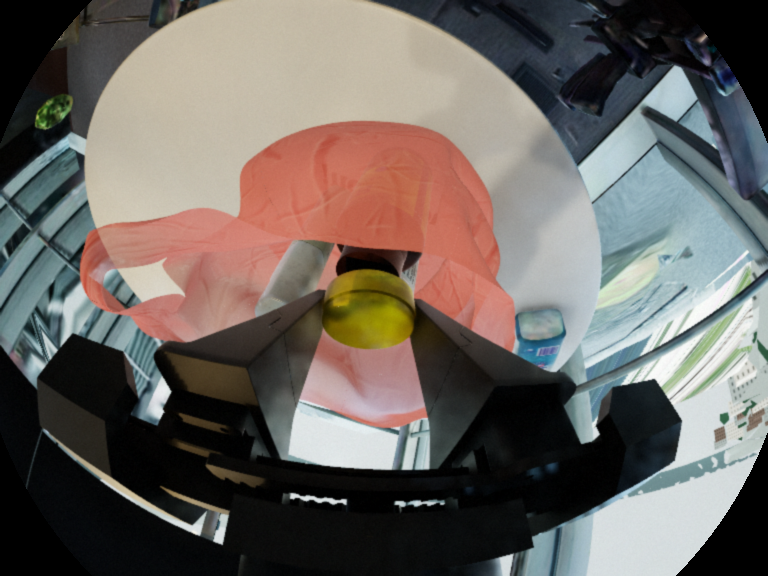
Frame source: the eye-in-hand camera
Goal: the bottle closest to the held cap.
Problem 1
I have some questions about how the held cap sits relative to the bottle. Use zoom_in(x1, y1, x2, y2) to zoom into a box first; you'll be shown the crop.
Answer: zoom_in(290, 210, 450, 370)
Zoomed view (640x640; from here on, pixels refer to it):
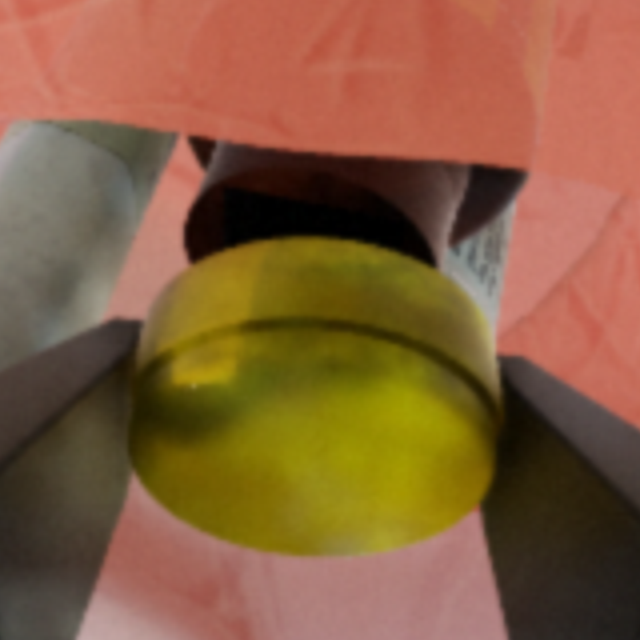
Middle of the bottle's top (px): (308, 265)
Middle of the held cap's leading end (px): (317, 361)
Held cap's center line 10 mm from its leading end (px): (312, 436)
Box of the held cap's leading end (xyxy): [141, 238, 495, 457]
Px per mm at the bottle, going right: 8.4
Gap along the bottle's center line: 0.0133 m
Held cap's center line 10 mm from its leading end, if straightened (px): (297, 434)
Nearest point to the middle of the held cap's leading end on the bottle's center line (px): (282, 352)

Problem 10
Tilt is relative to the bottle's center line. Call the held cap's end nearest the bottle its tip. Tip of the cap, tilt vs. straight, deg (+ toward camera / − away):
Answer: -2°

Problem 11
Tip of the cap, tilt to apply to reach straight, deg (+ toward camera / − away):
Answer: 2°

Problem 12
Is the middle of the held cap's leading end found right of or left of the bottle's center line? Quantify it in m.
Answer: 0.0040 m right

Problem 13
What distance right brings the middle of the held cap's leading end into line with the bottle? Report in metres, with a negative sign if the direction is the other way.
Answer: -0.0040

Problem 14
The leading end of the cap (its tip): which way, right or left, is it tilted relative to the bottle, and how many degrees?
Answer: Left, 9°
